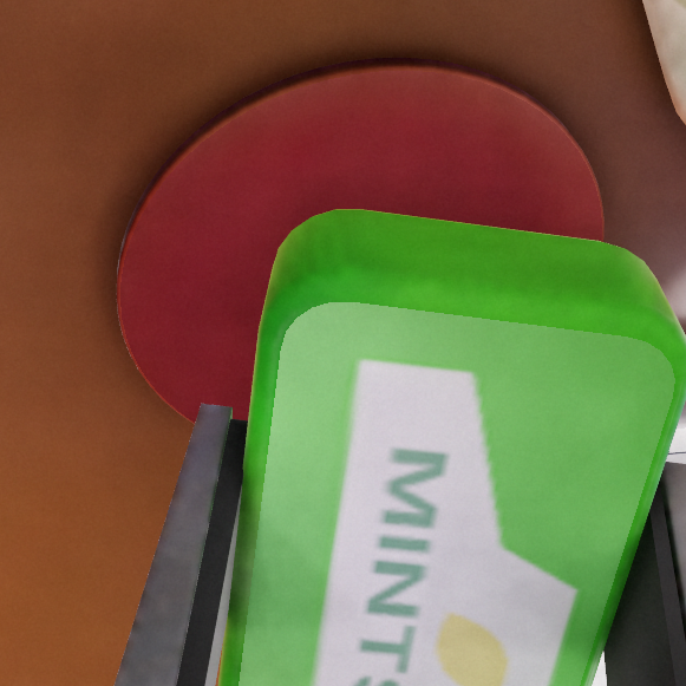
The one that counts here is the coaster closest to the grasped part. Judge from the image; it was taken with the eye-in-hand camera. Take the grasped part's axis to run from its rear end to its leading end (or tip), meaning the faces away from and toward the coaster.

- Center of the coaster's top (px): [373, 287]
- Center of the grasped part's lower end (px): [427, 467]
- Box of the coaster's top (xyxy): [115, 67, 605, 457]
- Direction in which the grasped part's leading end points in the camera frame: [0.00, -0.38, 0.93]
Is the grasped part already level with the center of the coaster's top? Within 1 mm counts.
No
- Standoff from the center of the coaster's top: 41.2 mm
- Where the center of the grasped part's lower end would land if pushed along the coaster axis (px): [371, 287]
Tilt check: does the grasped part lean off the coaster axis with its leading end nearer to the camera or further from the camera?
Further
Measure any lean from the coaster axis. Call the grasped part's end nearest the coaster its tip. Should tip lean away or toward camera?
toward
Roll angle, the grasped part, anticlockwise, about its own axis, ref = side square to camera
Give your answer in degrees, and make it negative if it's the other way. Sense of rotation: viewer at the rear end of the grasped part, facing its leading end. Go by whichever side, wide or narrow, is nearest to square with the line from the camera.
-12
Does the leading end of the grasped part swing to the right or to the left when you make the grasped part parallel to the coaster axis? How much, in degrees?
Left, 10°
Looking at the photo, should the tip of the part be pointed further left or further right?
It should be pointed further left.
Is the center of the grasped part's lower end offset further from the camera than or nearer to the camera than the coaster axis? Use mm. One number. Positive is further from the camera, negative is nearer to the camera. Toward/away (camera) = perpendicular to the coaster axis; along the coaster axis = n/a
0.0
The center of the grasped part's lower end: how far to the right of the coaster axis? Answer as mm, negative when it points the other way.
-0.3
